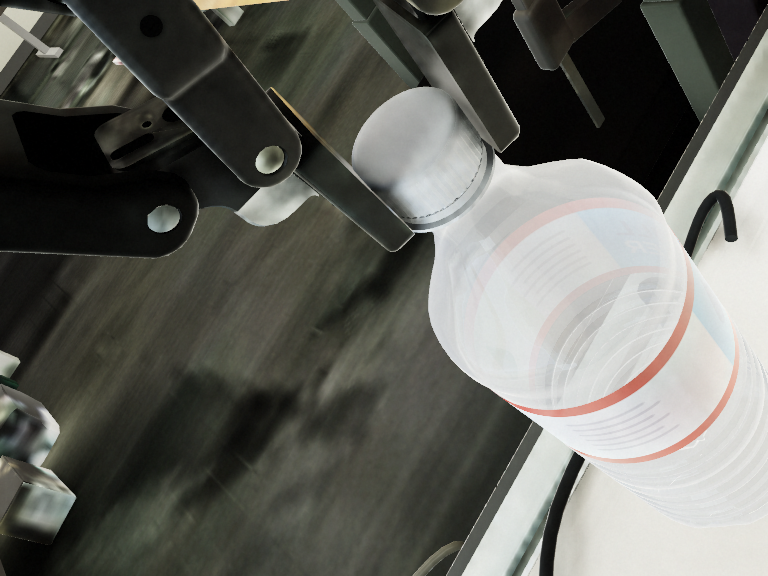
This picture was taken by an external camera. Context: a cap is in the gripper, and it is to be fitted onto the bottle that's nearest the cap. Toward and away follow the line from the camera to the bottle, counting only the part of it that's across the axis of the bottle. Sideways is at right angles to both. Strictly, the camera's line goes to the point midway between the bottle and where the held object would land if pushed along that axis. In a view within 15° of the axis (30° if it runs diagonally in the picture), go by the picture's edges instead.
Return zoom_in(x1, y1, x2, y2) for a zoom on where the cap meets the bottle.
zoom_in(320, 120, 530, 330)
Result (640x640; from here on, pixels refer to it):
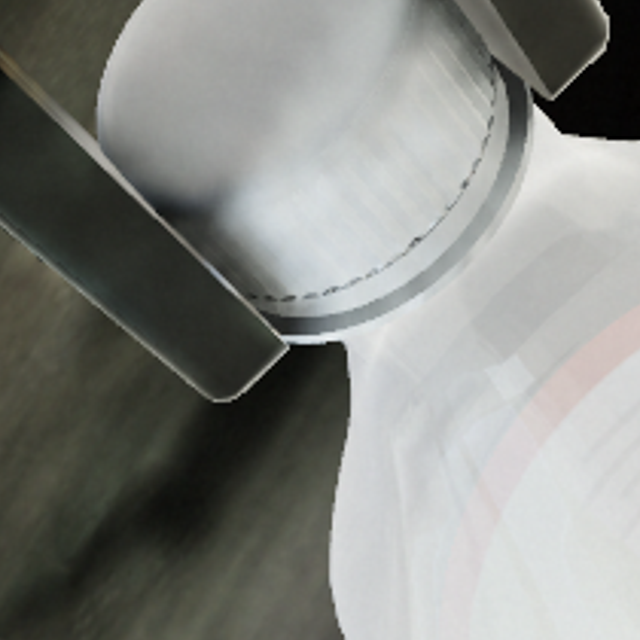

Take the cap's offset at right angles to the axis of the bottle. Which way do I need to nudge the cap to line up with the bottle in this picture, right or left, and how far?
Right, 2 mm

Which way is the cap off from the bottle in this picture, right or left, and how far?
Left, 2 mm

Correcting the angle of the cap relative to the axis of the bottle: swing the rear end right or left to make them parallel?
left

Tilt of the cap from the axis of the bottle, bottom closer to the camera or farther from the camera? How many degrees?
7 deg farther

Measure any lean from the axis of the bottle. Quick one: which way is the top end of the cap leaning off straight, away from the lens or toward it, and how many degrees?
Toward the lens, 7°

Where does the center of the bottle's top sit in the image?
[464, 253]

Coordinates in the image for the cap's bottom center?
[362, 180]

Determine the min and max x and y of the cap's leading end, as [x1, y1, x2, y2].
[200, 22, 536, 345]

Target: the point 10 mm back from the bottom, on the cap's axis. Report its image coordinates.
[293, 101]

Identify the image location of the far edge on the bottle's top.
[396, 185]

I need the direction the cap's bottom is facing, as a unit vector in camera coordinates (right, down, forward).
[0.53, 0.43, 0.73]

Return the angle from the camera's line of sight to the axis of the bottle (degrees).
50

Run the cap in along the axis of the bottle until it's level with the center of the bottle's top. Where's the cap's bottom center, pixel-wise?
[451, 270]

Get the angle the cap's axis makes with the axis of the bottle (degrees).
7
